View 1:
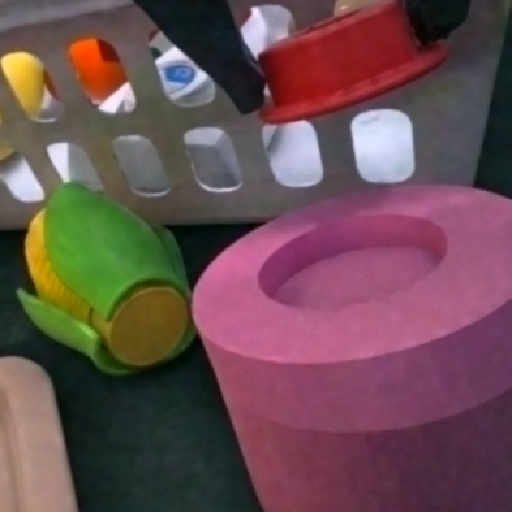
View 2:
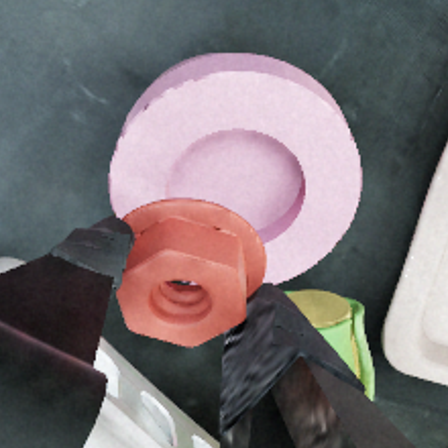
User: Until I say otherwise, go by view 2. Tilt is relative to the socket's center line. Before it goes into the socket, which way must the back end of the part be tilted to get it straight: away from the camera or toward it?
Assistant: The back end must be tilted 5° toward the camera.

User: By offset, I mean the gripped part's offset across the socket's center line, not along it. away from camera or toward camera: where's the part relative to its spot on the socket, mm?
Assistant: toward camera, 1 mm

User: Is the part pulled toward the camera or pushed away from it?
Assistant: pulled

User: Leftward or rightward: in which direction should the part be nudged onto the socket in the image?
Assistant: Rightward
